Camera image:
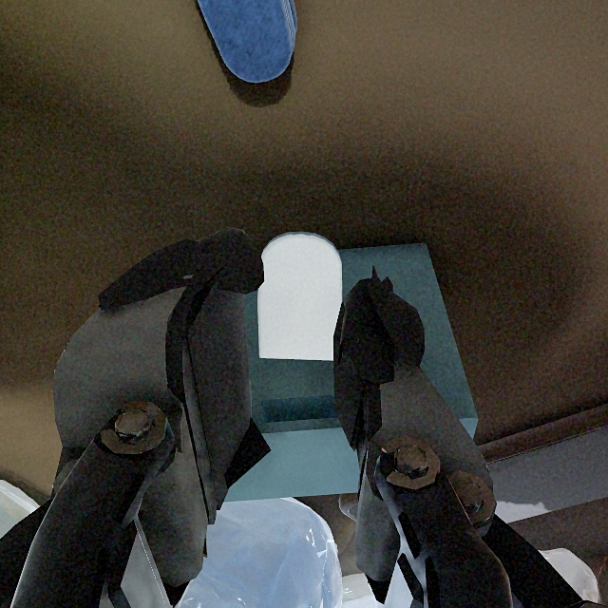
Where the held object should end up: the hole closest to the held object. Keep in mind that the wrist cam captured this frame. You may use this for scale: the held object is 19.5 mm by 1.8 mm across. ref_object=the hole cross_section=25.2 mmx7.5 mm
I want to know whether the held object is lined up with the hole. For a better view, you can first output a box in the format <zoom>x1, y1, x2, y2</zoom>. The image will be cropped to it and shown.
<zoom>170, 100, 510, 440</zoom>
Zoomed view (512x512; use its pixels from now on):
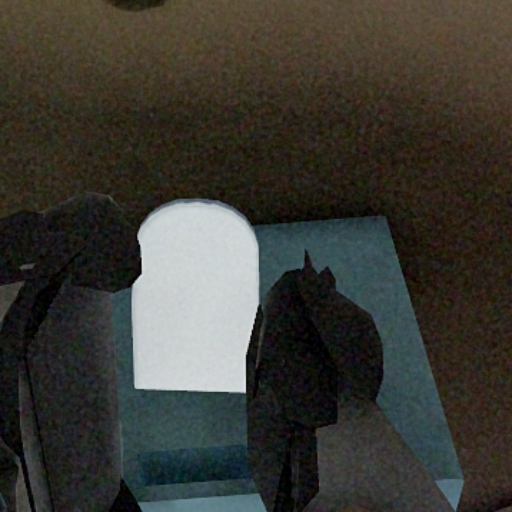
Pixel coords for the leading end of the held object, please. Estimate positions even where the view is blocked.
(193, 387)
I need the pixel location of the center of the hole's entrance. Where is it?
(204, 464)
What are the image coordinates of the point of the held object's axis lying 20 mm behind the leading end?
(195, 295)
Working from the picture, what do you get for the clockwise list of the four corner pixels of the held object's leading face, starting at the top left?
(135, 381), (252, 385), (253, 393), (134, 389)
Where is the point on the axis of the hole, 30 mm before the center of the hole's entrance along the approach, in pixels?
(192, 357)
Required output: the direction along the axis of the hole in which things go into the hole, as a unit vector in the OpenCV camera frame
[0.07, 0.69, 0.72]
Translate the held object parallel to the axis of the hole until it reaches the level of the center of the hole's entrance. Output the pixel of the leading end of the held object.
(203, 465)
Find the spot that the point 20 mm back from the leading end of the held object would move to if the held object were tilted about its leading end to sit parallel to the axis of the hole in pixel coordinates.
(183, 302)
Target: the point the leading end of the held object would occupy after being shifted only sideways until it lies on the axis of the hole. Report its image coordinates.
(195, 386)
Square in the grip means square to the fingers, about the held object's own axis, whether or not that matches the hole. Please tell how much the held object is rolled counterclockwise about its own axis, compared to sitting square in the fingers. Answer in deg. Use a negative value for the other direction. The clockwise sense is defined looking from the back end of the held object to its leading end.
0
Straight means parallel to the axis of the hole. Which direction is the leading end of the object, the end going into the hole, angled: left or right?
left
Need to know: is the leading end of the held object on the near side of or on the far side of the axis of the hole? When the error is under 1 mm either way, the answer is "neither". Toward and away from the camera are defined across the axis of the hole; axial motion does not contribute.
neither
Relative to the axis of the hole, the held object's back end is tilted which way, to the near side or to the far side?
far side
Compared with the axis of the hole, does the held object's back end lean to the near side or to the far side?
far side
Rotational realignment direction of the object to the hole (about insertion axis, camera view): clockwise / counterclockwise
counterclockwise
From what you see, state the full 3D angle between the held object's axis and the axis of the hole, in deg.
7°
